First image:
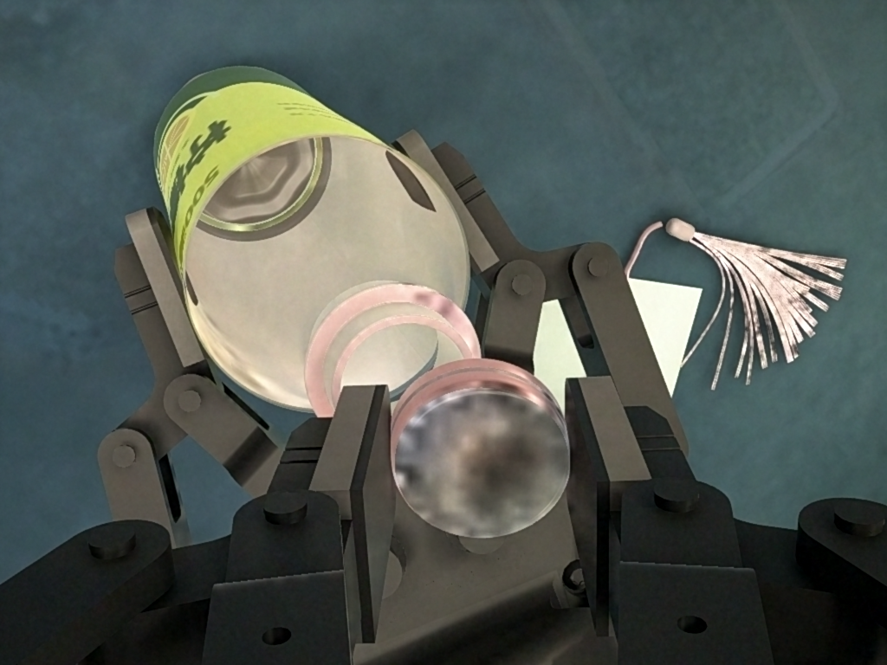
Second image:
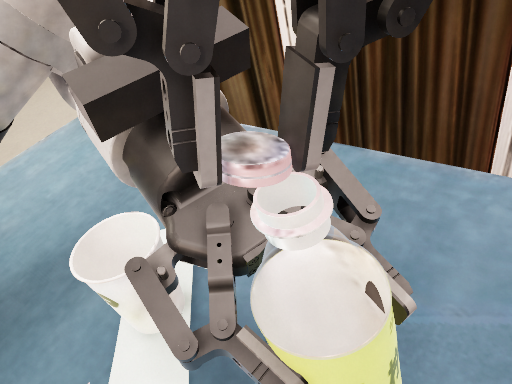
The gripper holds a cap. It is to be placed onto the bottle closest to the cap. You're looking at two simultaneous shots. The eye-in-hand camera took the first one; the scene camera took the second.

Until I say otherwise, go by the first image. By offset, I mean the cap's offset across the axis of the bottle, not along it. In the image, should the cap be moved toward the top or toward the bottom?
Top
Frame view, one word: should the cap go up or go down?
up
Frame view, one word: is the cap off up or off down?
down
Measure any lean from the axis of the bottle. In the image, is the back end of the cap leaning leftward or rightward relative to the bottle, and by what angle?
Leftward, 15°
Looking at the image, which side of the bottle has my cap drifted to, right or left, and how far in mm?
Right, 9.1 mm
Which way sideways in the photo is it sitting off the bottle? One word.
right
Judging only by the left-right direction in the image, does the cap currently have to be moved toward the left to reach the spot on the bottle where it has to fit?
Yes
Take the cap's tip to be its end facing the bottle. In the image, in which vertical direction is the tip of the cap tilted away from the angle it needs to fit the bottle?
Up
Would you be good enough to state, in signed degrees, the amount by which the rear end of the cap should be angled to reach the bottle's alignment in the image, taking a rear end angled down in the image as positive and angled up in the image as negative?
-5°
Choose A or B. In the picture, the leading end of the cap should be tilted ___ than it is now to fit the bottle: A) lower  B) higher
A
